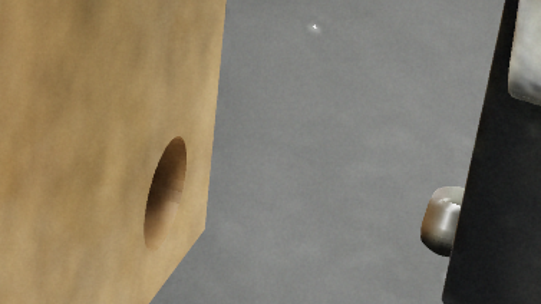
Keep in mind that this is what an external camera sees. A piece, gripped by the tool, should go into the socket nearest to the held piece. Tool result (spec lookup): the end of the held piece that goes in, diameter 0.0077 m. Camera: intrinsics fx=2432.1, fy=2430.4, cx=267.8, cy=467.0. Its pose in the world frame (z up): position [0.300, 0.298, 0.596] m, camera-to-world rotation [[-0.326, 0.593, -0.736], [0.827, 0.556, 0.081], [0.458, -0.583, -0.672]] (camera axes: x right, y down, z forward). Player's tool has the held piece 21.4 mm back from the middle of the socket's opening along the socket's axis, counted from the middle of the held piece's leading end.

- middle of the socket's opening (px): x=165, y=194
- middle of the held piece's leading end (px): x=427, y=214
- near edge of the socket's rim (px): x=149, y=190
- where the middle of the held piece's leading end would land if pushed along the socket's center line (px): x=170, y=149
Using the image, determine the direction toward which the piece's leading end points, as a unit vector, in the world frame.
[-0.01, -0.93, -0.36]
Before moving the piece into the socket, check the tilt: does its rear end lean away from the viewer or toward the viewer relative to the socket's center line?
away
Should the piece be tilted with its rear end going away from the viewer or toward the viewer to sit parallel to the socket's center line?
toward
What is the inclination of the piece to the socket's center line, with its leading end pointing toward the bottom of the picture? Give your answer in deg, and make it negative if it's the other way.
-3.1
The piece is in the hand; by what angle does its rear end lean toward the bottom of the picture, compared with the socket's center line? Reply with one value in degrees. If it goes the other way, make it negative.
3.1
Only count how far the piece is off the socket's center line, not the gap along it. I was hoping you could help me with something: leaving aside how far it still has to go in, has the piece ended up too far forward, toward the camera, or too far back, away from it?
forward
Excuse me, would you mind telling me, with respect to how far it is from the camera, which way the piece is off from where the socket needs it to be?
Too near the camera
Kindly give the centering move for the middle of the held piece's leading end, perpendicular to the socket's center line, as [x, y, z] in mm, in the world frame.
[0.6, 1.6, -3.5]
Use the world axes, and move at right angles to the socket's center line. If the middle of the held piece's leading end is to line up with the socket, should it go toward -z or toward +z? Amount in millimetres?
-z, 3.5 mm
